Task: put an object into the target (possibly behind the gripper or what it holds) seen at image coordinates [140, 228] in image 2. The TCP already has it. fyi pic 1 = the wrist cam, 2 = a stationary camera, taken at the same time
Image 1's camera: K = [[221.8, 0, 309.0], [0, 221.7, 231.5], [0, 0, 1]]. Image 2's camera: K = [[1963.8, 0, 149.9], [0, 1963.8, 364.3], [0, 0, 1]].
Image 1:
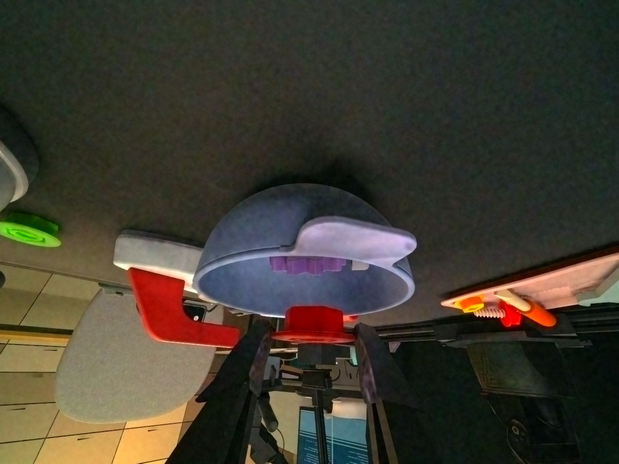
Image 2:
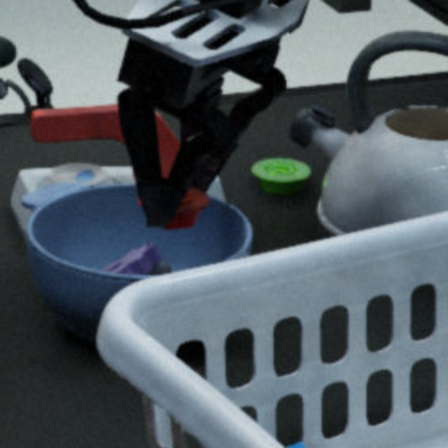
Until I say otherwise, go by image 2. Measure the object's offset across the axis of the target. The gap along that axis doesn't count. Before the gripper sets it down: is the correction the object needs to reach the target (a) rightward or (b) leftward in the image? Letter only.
b

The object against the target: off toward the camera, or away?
toward the camera

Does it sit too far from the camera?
No.
